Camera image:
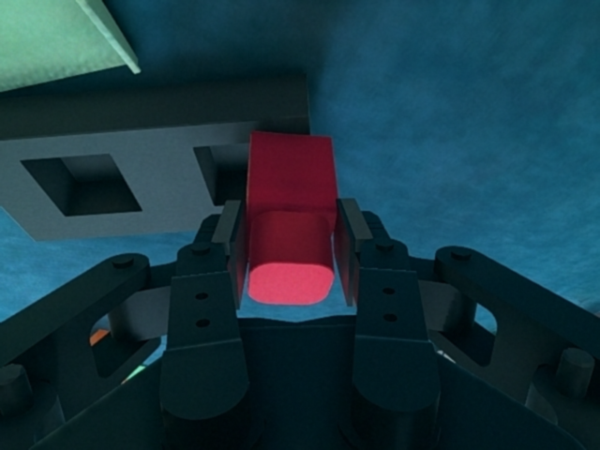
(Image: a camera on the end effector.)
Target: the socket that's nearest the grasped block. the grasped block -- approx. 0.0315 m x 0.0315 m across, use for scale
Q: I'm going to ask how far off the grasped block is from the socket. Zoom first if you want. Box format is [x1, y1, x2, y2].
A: [120, 0, 430, 310]
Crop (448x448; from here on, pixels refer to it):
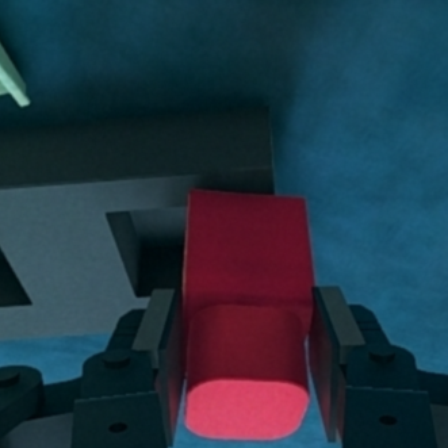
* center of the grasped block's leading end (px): (241, 233)
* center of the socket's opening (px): (183, 254)
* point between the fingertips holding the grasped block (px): (247, 334)
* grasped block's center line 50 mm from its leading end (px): (245, 383)
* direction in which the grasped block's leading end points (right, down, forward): [-0.03, -0.80, 0.60]
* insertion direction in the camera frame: [-0.03, -0.80, 0.59]
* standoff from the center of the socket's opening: 0 mm
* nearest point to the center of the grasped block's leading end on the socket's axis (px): (183, 254)
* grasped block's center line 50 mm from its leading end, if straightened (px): (243, 384)
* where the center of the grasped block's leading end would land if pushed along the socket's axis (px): (241, 233)
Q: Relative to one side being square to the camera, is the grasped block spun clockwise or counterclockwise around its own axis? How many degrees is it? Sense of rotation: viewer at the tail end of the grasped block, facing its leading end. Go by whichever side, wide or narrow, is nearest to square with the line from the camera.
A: clockwise, 8 degrees
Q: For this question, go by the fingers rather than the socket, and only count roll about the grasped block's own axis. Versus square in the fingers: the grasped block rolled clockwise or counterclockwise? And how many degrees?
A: clockwise, 8 degrees
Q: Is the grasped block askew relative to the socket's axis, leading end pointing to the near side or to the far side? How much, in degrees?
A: far side, 1 degree
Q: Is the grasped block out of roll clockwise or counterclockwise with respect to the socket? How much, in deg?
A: clockwise, 13 degrees
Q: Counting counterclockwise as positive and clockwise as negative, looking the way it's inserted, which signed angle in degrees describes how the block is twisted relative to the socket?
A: -13°
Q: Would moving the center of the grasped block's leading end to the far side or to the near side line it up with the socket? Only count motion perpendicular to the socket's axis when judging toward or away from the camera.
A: far side
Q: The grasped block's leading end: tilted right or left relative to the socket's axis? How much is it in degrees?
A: 0 degrees
